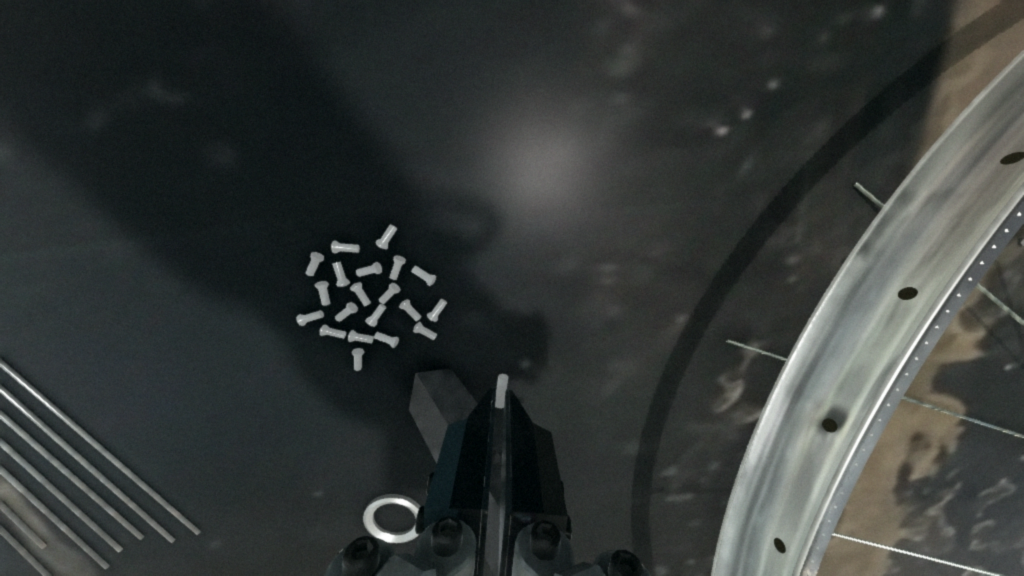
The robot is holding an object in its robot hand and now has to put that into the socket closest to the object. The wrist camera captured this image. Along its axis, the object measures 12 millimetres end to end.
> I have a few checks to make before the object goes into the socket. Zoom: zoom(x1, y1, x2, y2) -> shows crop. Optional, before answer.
zoom(390, 360, 560, 530)
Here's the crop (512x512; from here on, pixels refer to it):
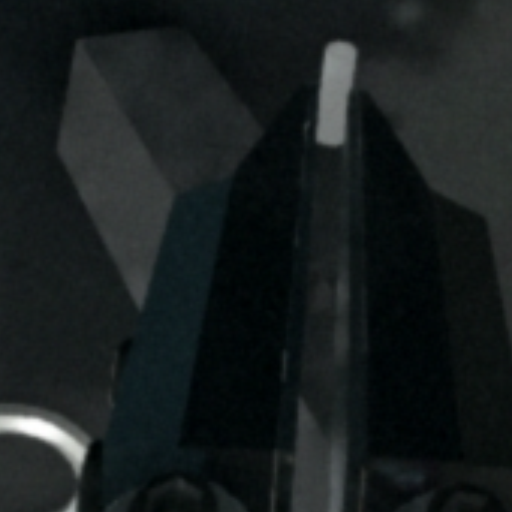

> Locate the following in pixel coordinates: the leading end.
[329, 135]

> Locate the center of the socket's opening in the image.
[303, 290]

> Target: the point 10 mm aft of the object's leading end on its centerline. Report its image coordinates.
[338, 66]

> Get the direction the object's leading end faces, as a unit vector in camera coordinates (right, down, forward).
[-0.13, 0.94, 0.32]

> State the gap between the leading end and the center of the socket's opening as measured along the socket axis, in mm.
26 mm

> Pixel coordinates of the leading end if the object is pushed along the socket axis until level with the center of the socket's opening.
[285, 298]

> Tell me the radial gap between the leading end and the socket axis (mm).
3 mm
